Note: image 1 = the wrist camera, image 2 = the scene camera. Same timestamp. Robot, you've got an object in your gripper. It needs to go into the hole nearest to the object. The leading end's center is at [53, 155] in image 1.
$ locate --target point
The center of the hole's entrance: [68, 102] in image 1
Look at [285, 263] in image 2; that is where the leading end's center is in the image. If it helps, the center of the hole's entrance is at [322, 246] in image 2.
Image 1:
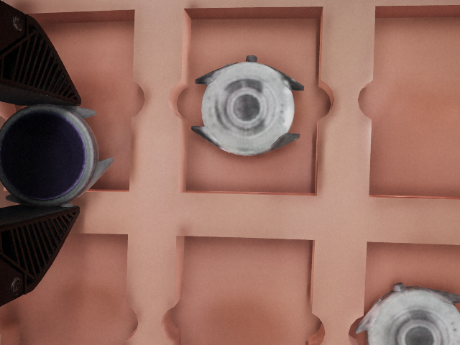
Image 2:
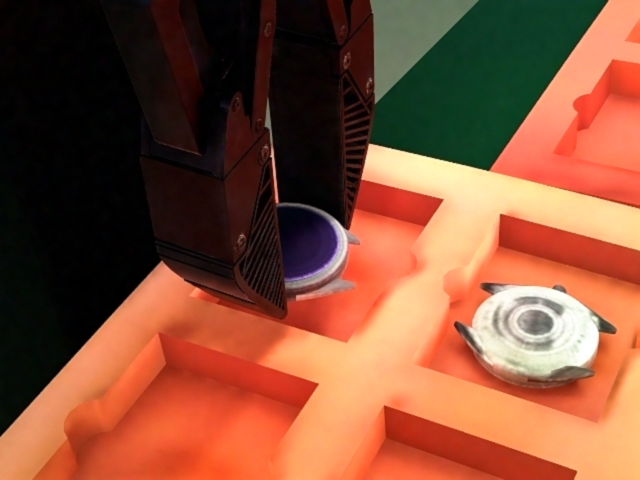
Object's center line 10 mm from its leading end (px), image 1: [42, 155]
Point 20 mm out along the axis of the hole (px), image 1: [45, 96]
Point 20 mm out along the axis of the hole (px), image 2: [318, 202]
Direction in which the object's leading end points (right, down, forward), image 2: [0.00, 0.73, 0.69]
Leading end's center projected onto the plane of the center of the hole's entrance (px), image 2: [289, 289]
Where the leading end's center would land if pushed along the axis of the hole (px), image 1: [66, 156]
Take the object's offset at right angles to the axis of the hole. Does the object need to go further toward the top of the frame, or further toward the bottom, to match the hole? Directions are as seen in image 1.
Further toward the top
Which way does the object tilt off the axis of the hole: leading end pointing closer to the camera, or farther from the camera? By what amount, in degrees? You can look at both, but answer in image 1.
Farther, 5°
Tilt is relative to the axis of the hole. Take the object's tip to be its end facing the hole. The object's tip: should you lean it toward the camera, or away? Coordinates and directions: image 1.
toward
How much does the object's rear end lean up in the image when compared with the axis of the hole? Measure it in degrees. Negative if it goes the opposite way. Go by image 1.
1
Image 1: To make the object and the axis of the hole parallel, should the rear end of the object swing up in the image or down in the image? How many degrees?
Down, 1°
